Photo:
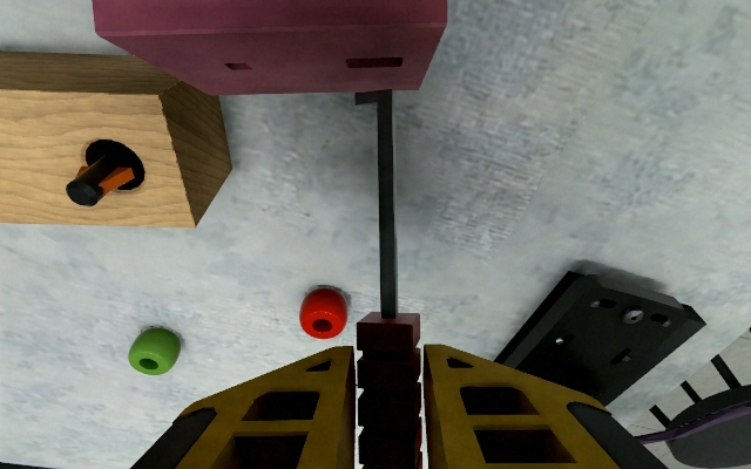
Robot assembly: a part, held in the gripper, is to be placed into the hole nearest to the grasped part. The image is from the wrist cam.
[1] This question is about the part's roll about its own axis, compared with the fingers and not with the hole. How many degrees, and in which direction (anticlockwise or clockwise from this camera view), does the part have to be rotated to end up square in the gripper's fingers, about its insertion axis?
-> 13°, clockwise
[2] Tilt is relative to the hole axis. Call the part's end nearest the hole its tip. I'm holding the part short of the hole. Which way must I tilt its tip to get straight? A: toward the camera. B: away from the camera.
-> A
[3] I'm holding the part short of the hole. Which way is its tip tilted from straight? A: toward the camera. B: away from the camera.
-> B
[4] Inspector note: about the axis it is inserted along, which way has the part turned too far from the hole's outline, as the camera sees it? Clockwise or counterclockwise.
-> counterclockwise
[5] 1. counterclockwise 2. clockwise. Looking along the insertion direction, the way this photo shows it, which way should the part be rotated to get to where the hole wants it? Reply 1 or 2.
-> 2
